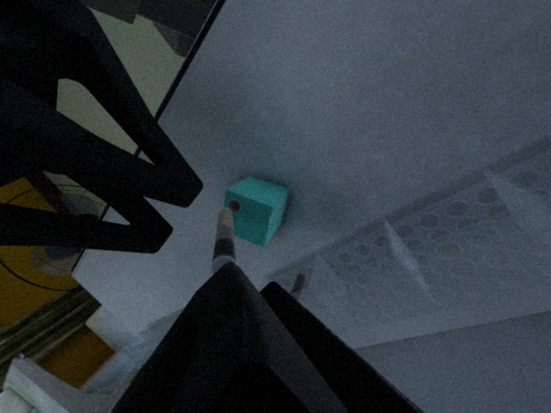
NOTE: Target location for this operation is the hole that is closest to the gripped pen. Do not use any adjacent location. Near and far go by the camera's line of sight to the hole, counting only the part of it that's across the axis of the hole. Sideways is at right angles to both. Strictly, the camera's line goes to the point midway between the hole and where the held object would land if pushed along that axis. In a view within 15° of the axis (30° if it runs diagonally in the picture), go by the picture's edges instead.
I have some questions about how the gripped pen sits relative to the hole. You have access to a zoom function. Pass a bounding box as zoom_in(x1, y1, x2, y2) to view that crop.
zoom_in(170, 160, 270, 260)
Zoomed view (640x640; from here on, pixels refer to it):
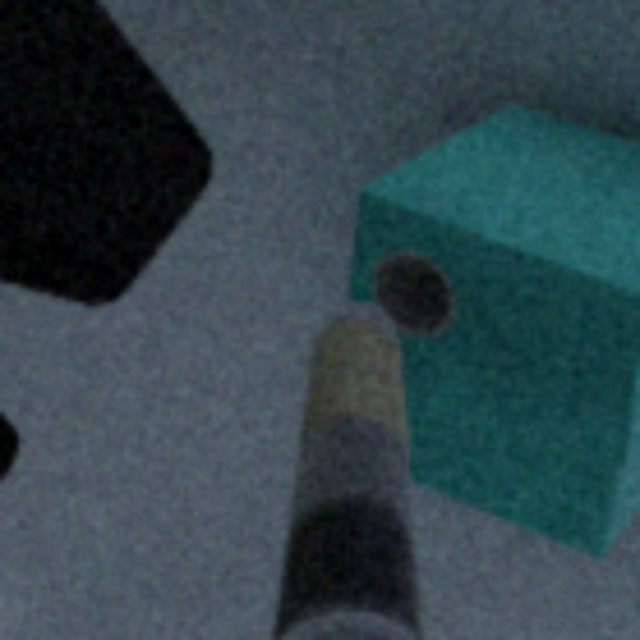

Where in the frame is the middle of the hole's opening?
[412, 294]

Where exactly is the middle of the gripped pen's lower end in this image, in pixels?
[357, 334]

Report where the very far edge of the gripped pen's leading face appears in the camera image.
[329, 360]

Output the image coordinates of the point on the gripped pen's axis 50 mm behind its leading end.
[351, 496]

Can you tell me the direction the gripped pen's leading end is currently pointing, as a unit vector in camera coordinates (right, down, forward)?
[-0.22, -0.25, 0.94]

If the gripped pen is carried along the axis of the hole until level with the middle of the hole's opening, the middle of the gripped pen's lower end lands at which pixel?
[408, 297]

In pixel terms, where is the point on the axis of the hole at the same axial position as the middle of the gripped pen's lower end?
[361, 332]

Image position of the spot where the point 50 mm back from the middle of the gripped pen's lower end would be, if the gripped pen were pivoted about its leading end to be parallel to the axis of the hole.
[43, 562]

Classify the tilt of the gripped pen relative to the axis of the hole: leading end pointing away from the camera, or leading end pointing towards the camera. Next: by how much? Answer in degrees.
Away, 31.6°
